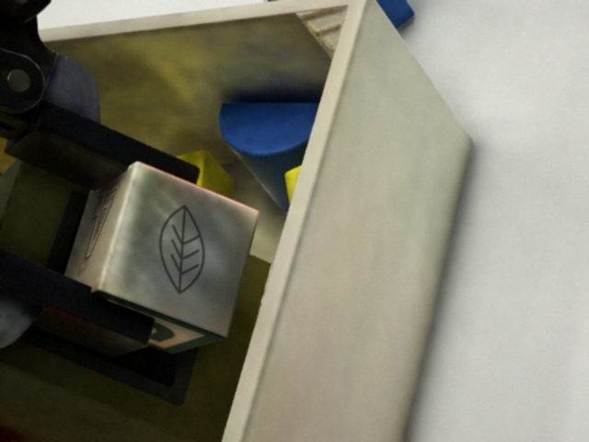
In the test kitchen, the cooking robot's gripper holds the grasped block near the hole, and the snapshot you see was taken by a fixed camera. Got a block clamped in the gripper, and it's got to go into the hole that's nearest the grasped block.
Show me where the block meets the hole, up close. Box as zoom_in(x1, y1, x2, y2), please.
zoom_in(0, 112, 330, 442)
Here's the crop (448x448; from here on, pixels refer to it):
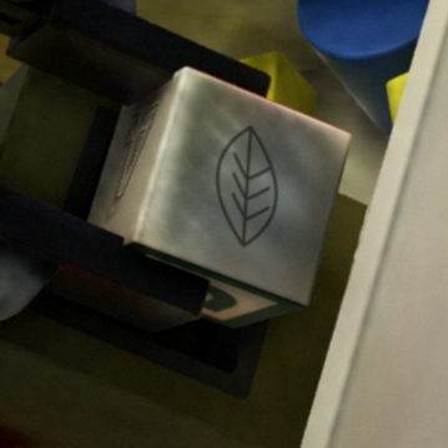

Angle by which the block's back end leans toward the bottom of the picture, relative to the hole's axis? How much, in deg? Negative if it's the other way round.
+9

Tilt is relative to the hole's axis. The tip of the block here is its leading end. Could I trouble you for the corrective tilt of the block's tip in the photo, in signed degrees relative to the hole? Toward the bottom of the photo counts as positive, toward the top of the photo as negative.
+9°

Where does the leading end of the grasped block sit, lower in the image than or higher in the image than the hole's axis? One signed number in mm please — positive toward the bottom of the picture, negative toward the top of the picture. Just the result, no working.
-3.6

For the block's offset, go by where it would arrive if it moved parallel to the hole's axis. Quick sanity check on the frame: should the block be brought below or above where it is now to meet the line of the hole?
Below

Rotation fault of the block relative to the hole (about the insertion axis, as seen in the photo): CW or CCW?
CCW

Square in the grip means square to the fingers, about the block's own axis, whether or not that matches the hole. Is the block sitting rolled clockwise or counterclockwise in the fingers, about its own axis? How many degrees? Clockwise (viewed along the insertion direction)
1° counterclockwise

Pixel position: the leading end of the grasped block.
[177, 217]

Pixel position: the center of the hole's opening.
[171, 251]

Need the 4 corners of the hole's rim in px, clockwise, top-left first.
[110, 128], [281, 206], [233, 375], [54, 299]

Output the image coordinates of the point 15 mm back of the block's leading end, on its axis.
[213, 202]

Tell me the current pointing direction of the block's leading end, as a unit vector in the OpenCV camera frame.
[-0.46, 0.19, 0.87]

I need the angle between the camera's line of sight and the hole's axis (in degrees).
29

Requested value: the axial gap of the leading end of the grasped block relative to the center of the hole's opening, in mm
6.6

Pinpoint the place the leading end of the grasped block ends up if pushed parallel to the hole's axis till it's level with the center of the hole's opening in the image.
[162, 229]
